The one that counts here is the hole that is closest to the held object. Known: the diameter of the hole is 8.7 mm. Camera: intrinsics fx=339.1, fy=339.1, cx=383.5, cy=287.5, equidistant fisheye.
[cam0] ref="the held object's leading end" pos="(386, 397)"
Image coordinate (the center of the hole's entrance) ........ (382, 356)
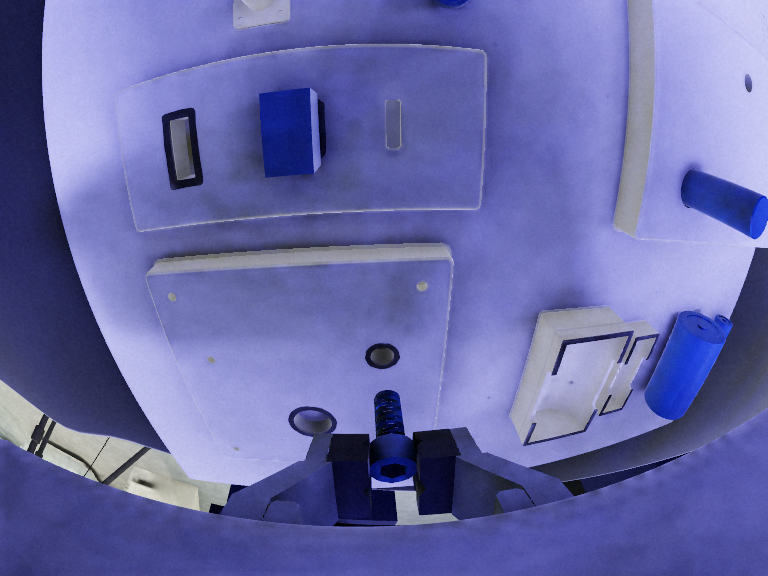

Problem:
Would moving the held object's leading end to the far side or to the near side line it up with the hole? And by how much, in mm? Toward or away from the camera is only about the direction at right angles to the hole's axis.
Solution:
Far side, 2 mm
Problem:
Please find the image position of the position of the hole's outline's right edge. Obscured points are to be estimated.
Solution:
(394, 355)
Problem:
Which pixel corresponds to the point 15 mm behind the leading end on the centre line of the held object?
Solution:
(389, 433)
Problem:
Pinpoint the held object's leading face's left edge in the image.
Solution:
(373, 399)
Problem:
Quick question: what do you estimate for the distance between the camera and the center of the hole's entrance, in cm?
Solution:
12.7 cm
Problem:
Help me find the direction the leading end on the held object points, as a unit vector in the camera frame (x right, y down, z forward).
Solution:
[-0.05, -0.43, 0.90]
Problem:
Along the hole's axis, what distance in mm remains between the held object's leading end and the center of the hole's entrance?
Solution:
23 mm
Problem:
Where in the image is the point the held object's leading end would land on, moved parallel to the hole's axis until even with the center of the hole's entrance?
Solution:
(382, 352)
